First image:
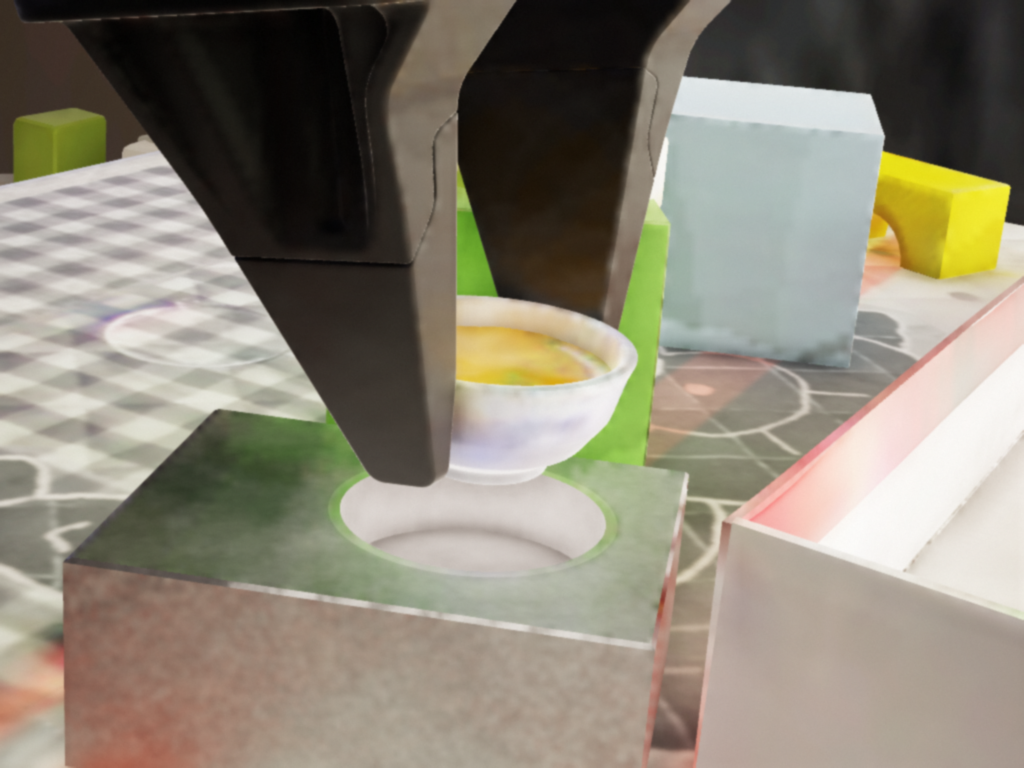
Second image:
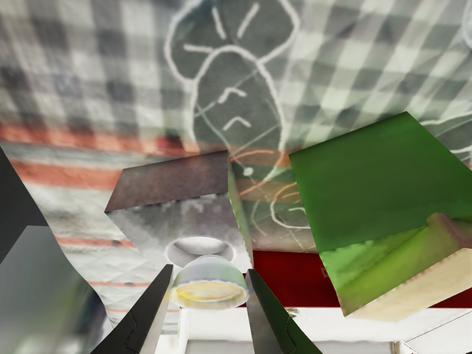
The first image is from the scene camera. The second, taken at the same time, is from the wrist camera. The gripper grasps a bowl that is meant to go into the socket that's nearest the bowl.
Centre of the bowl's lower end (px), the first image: (482, 459)
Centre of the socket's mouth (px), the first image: (473, 512)
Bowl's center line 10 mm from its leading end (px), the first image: (488, 396)
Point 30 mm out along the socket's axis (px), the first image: (488, 315)
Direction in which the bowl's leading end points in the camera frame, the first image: [-0.09, 0.94, 0.34]
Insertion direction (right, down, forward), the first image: [-0.08, 0.94, 0.33]
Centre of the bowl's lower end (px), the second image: (211, 262)
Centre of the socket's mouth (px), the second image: (200, 255)
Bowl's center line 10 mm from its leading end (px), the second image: (210, 280)
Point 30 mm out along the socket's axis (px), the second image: (196, 309)
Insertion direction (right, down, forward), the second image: [-0.03, -0.68, 0.73]
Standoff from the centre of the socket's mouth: 6 mm
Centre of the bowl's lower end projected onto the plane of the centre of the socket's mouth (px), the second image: (211, 253)
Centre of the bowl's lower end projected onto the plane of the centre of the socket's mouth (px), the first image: (480, 495)
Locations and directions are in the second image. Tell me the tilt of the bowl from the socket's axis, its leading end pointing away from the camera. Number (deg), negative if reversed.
-0.9
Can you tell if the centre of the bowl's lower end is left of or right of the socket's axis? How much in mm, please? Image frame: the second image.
6 mm right
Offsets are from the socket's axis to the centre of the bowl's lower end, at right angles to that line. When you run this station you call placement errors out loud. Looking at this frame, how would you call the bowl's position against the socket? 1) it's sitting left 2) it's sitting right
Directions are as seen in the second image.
2
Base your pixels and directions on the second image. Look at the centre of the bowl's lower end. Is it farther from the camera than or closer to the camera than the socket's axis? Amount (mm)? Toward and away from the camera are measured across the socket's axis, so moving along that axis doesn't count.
2 mm closer
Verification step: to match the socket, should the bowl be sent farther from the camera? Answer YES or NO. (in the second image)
YES
